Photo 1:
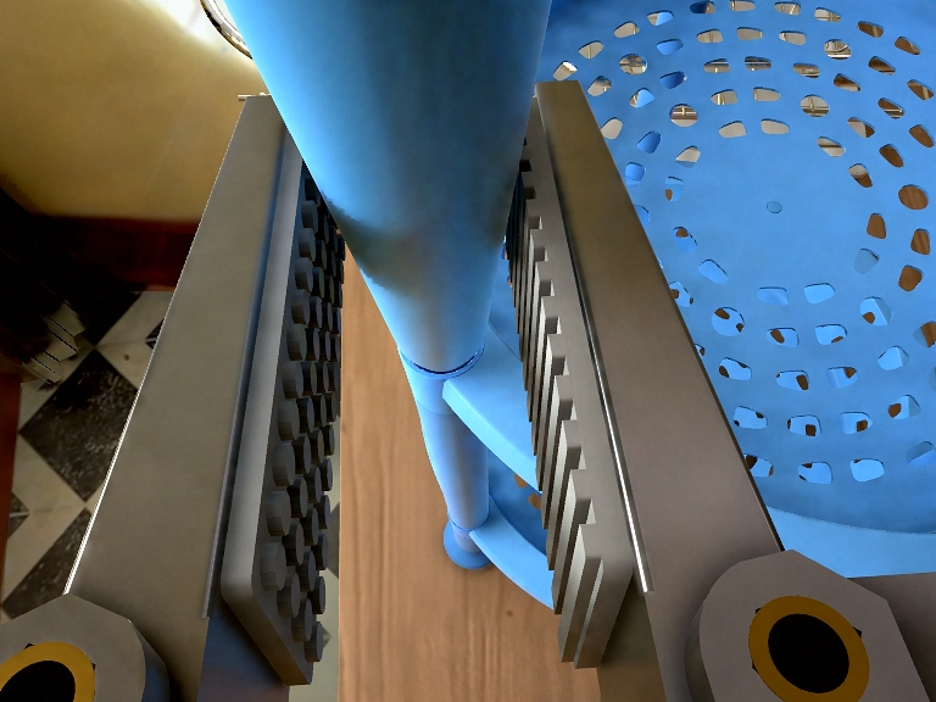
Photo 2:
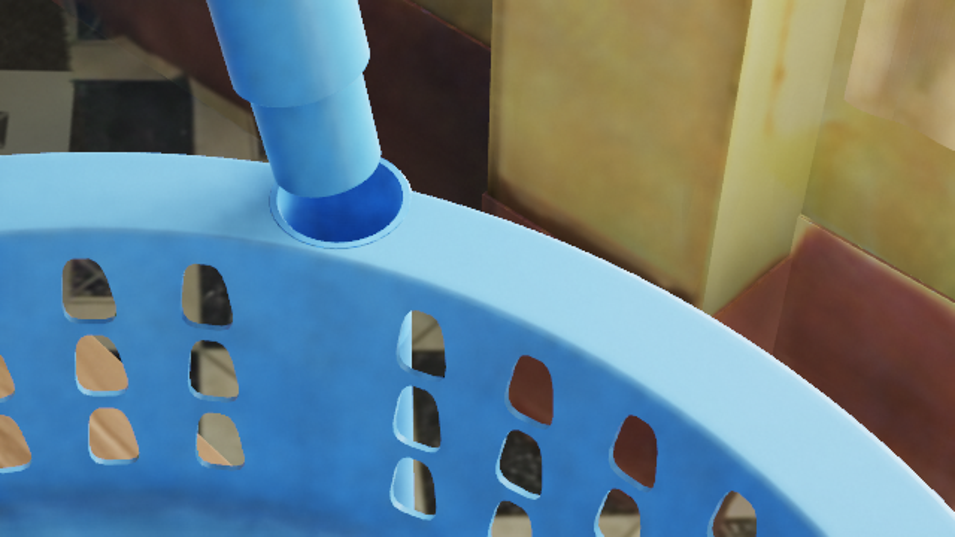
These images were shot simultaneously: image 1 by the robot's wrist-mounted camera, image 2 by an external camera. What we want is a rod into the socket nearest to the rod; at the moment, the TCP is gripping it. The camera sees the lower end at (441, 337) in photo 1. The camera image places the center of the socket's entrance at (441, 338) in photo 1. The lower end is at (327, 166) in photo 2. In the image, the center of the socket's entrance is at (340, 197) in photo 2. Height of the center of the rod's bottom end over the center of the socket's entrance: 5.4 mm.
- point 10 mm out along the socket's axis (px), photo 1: (438, 321)
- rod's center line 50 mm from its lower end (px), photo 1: (435, 290)
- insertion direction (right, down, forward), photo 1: [0.03, 0.38, 0.92]
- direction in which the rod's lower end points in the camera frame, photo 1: [-0.01, 0.16, 0.99]
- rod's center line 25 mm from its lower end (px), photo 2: (290, 29)
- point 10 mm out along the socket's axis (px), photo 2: (337, 151)
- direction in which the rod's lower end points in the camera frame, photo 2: [0.17, 0.77, 0.61]
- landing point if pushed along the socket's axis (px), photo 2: (329, 190)
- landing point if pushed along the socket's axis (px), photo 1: (442, 346)
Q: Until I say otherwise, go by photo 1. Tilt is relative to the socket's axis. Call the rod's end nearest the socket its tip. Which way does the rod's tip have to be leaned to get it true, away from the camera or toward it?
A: Toward
